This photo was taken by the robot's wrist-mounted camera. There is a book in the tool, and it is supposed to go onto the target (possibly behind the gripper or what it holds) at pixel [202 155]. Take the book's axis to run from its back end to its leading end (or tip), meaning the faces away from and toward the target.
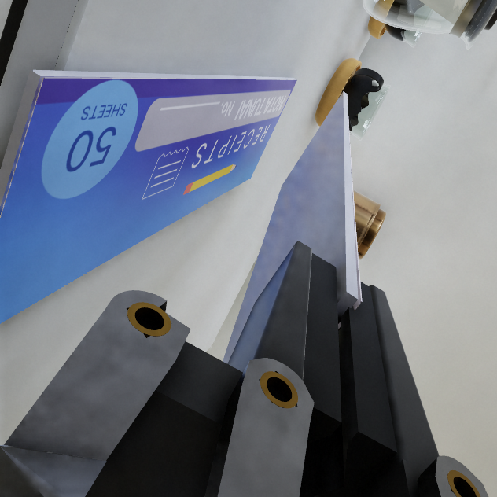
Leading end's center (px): [295, 208]
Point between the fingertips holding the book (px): [318, 304]
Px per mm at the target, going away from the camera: 0.6
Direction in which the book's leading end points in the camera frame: [-0.85, -0.52, -0.13]
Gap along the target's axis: 61.6 mm
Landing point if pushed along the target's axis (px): [196, 153]
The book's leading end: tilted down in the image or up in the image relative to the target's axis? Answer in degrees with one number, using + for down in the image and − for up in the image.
-2
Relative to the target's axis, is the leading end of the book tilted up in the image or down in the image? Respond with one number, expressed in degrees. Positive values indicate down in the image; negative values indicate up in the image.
-2
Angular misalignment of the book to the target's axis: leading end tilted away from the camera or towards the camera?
Towards
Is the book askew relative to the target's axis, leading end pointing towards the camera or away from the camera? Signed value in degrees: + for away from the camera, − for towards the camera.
-13
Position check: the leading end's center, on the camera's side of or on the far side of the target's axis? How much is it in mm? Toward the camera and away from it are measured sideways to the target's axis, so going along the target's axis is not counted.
11.3 mm to the camera's side
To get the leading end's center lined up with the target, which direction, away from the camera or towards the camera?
Away
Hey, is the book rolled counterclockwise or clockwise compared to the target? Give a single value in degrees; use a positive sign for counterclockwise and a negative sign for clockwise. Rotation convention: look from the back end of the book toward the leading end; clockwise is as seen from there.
+3
